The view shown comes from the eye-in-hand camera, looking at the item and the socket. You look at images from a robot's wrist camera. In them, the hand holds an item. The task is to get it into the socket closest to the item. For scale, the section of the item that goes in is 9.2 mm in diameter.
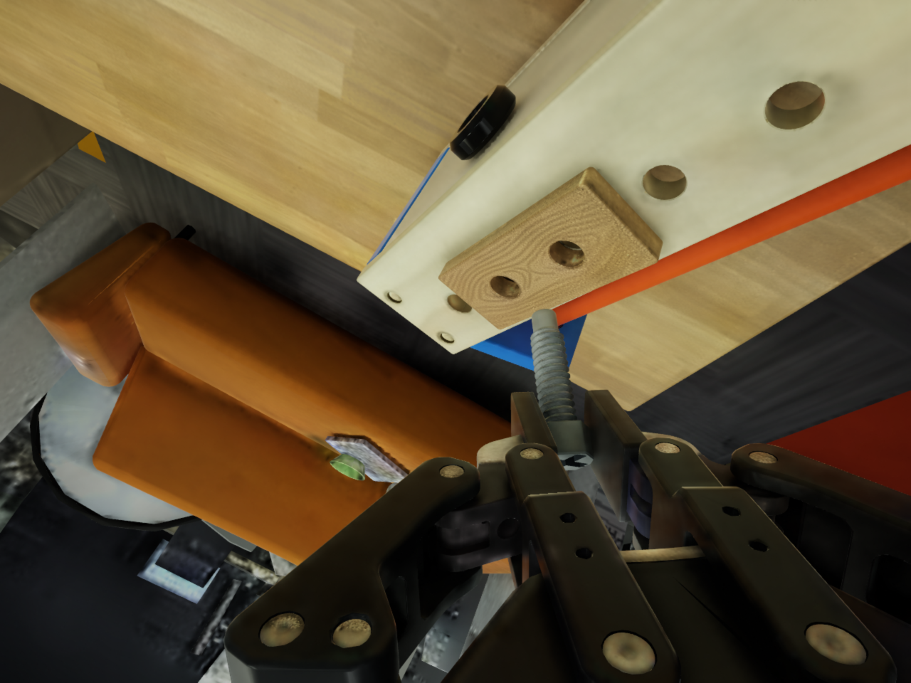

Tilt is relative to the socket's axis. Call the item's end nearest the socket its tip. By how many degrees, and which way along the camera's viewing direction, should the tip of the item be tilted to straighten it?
2° away from the camera
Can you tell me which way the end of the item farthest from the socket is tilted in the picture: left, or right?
Right
